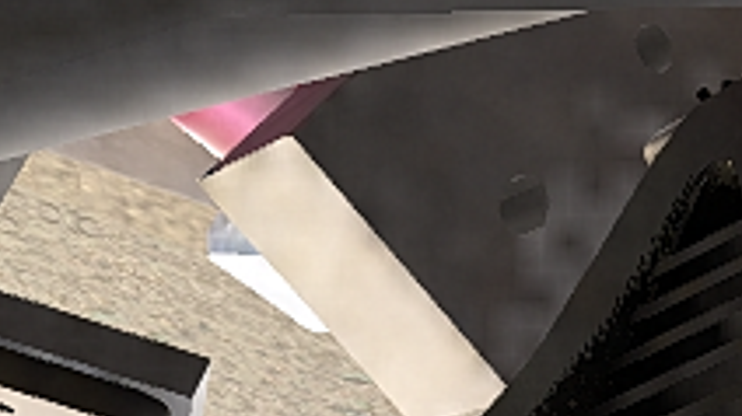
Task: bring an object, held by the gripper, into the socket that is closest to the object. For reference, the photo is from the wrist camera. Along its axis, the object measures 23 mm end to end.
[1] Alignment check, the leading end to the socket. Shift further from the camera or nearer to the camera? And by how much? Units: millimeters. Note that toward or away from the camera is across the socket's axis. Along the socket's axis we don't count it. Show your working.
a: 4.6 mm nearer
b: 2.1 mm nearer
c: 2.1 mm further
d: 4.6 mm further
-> Leading end at (655, 153), socket at (525, 205)
Gap along the axis ≈ 20.4 mm
Pushed straight in, it lands at (538, 200)
Its miss has a component of 13.4 px further from the camera
Scale that way ≈ 6.46 px/mm
Offset = 13.4 / 6.46 = 2.1 mm
Answer: b
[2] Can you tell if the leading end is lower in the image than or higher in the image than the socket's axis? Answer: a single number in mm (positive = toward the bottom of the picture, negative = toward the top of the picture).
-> 0.0
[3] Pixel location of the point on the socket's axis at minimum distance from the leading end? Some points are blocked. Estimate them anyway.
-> (643, 158)
